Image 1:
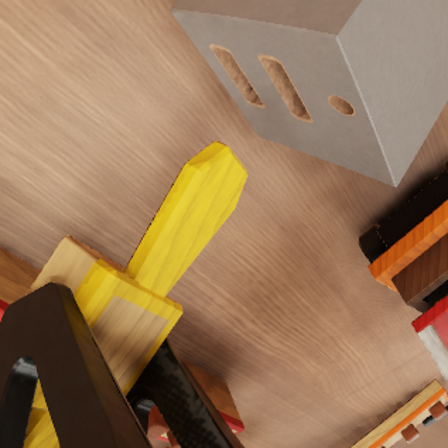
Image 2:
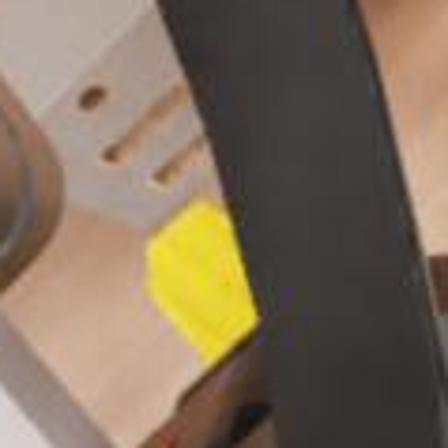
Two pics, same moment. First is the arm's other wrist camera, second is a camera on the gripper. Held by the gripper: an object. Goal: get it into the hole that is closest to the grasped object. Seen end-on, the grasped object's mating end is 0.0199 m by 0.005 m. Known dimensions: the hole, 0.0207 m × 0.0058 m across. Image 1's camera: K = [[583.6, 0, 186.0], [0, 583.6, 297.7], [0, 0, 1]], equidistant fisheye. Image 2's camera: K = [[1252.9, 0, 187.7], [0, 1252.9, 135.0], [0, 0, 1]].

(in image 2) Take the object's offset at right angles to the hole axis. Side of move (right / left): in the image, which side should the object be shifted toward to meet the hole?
Right
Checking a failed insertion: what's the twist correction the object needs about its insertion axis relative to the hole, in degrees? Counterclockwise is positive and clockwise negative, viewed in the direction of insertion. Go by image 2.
9°
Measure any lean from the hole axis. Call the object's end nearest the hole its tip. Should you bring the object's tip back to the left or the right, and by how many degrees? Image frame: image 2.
The right, 5°
